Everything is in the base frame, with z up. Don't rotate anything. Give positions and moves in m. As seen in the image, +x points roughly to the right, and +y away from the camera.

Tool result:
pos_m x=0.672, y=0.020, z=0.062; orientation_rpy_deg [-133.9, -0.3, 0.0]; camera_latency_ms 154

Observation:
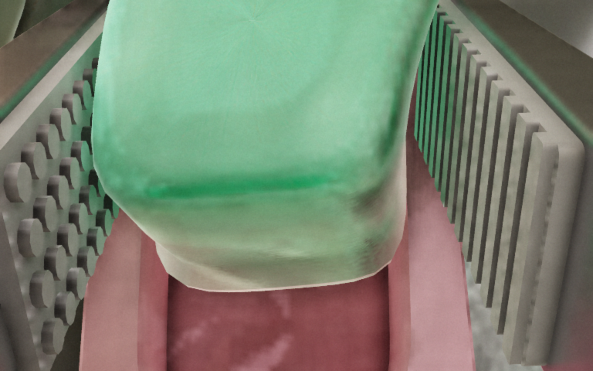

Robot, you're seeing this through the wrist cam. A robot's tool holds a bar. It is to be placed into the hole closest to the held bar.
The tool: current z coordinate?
0.062 m

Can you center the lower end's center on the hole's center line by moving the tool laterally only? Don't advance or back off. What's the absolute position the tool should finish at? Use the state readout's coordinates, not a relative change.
x=0.671, y=0.002, z=0.062

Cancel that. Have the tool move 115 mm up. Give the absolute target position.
x=0.672, y=0.020, z=0.177

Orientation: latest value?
[-133.9, -0.3, 0.0]
